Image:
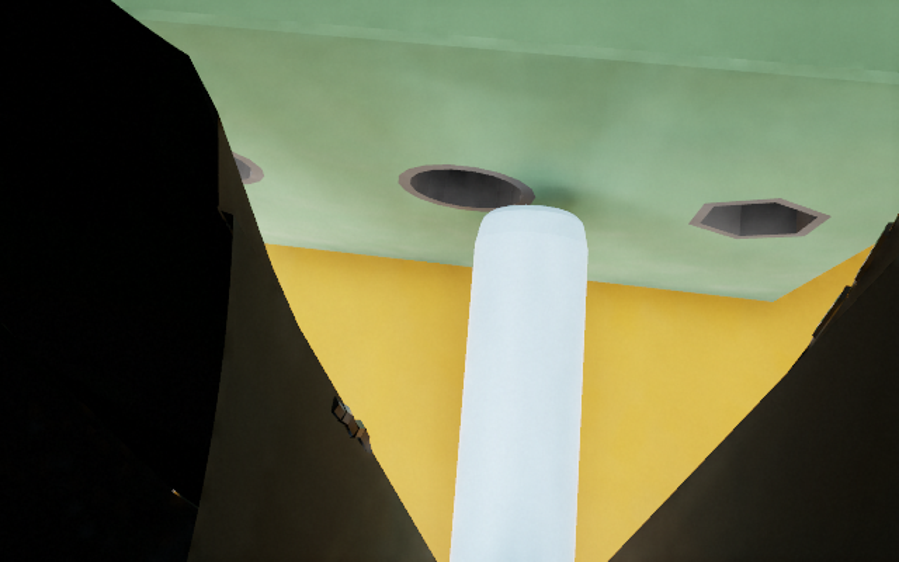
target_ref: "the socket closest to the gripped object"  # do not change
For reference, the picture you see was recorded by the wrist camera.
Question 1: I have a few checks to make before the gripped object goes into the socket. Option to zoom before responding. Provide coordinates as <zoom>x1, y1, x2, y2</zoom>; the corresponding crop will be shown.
<zoom>290, 12, 840, 562</zoom>
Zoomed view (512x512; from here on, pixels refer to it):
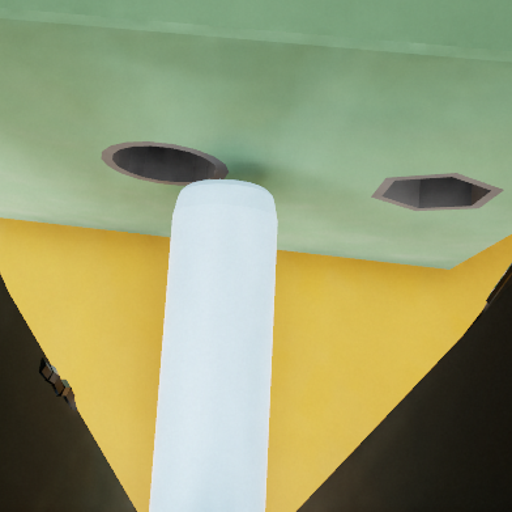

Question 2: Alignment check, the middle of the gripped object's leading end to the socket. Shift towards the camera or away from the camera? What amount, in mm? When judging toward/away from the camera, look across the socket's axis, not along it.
3.2 mm away

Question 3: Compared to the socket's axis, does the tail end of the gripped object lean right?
yes

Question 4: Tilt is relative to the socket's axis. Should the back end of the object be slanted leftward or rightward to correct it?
It should be slanted leftward.

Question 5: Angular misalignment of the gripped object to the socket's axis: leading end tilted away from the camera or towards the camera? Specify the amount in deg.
0 degrees

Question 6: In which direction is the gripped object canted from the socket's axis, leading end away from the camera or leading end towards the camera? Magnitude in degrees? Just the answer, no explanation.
0 degrees

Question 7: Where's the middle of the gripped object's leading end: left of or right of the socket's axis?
right

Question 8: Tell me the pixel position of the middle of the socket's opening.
(164, 165)

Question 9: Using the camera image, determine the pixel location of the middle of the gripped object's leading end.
(226, 191)

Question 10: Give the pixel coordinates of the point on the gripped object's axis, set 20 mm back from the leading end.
(216, 346)

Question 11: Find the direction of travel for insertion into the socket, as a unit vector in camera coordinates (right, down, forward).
[0.14, -0.97, 0.21]

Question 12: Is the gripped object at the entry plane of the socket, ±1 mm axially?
no

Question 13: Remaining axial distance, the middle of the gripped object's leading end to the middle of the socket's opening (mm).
3.7 mm

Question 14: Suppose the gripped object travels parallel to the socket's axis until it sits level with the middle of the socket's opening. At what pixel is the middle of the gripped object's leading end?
(229, 165)

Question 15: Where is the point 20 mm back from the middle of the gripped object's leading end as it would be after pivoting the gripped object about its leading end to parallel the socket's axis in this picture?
(208, 345)

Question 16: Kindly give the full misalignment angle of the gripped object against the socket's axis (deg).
3
